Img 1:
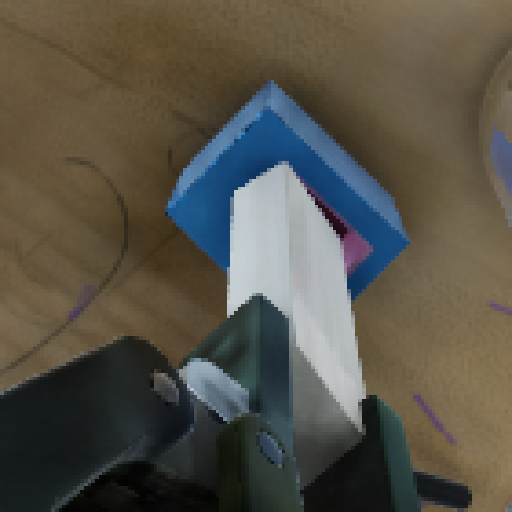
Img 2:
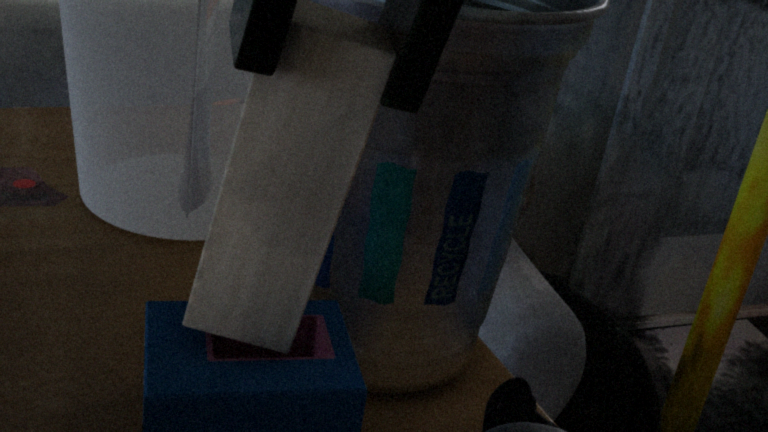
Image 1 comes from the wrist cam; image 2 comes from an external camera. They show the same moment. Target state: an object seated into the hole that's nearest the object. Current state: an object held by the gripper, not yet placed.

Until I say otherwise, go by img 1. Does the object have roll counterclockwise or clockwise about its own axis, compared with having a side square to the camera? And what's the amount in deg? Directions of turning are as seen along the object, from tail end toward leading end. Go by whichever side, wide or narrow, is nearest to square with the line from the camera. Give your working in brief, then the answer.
Across its leading end, its midline runs from (261, 231) to (313, 200)
Square to the camera, that would run from (256, 217) to (318, 214)
So it's rolled about 30° counterclockwise
Answer: Counterclockwise, 30°
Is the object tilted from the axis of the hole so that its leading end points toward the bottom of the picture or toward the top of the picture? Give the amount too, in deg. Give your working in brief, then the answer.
Leading end at (287, 216)
50 mm back along its center line: (294, 335)
If it were straight, that would be at (286, 284)
The difference has a component of 53.0 px toward the bottom of the picture
At about 5.24 px/mm, that's 53.0 / 5.24 = 10.1 mm
Its tail end leans asin(10.1 / 50) = 12° that way, so its leading end points toward the top of the picture
Answer: Up, 12°
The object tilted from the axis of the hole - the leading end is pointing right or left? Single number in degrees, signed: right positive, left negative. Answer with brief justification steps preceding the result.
Leading end at (287, 216)
50 mm back along its center line: (294, 335)
If it were straight, that would be at (286, 284)
The difference has a component of 7.6 px right
At about 5.28 px/mm, that's 7.6 / 5.28 = 1.4 mm
Its tail end leans asin(1.4 / 50) = 2° that way, so its leading end points left
Answer: -2
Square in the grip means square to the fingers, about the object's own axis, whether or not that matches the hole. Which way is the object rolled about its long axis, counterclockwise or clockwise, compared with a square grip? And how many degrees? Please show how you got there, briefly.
Across its leading end, its midline runs from (261, 231) to (313, 200)
Square in the fingers, that would run from (265, 236) to (309, 195)
So it's rolled about 12° clockwise
Answer: Clockwise, 12°
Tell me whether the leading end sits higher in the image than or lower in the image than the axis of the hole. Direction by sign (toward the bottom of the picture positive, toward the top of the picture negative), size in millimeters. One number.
-5.2
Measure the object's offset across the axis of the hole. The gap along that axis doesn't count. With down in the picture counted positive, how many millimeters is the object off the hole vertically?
-5.2 mm
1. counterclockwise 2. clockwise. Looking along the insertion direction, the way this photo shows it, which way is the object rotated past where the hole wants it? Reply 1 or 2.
2
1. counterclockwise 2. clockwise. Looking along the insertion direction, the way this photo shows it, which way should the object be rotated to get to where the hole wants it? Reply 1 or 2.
1
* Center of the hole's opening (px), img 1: (305, 233)
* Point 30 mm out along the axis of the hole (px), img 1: (307, 272)
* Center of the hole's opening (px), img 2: (268, 336)
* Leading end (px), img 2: (240, 320)
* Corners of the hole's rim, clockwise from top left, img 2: (209, 317), (317, 316), (329, 356), (213, 358)
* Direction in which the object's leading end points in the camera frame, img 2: [-0.32, 0.81, 0.50]
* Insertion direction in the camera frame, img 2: [-0.14, 0.89, 0.44]
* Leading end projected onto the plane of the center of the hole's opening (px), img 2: (239, 335)
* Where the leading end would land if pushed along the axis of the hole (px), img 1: (287, 211)
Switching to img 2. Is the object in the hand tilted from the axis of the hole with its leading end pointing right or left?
Left
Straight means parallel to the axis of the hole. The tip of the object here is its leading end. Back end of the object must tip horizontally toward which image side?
Left
